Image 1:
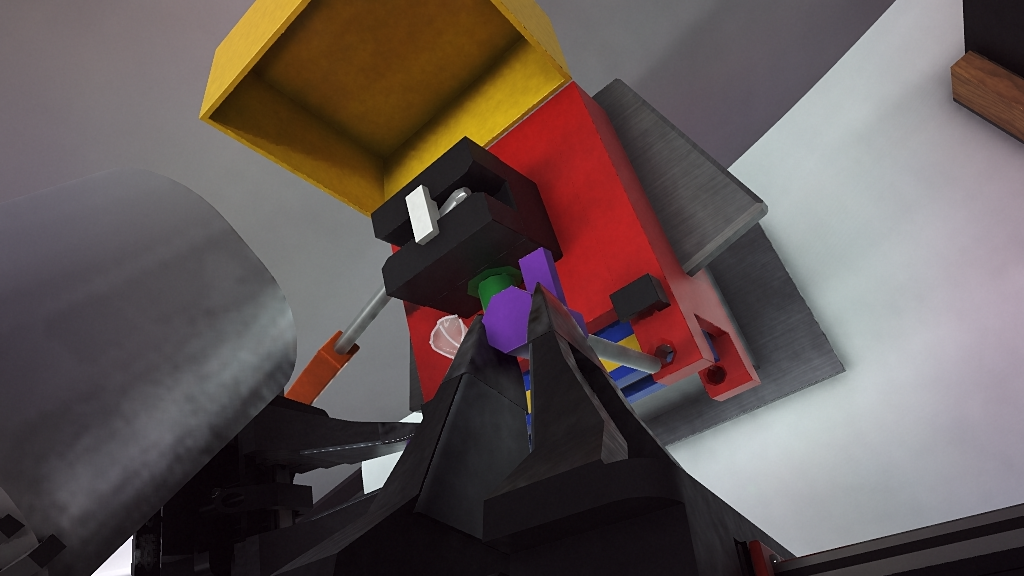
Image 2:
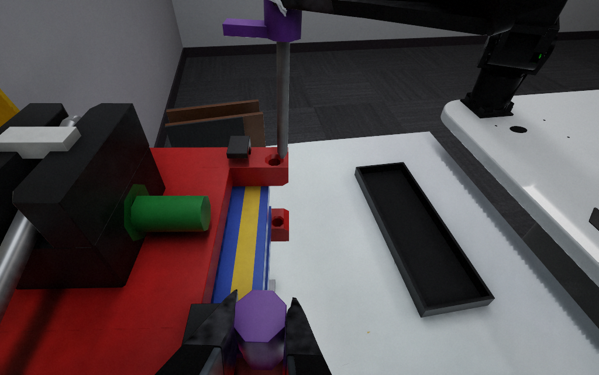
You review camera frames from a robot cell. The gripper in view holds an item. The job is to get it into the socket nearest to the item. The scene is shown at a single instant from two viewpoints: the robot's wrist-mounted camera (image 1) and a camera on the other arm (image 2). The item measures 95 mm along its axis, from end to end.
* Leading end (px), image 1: x=658, y=366
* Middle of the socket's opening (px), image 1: x=661, y=353
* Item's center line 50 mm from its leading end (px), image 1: x=594, y=346
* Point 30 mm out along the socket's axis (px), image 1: x=625, y=338
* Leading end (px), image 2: x=282, y=158
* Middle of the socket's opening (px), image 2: x=274, y=159
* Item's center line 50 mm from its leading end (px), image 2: x=282, y=77
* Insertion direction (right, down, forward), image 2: [-0.02, 0.72, 0.69]
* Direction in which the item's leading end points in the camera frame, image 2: [-0.04, 0.73, 0.68]
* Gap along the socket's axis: 3.0 mm
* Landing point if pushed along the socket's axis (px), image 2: x=282, y=161
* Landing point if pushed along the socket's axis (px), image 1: x=661, y=367
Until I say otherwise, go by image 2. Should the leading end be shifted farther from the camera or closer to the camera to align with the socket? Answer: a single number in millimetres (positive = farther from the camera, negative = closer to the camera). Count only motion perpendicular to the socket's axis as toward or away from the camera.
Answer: +2.3
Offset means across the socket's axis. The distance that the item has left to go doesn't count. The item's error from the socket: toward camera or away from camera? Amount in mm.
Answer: Toward camera, 2.3 mm.
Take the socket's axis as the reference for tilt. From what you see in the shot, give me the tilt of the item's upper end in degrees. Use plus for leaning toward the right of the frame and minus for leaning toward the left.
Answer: 1.6°
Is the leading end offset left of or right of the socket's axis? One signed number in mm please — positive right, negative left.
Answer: +5.0
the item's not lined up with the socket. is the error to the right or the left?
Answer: to the right
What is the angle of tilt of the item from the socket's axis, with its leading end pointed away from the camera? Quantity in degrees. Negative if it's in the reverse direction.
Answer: -0.6
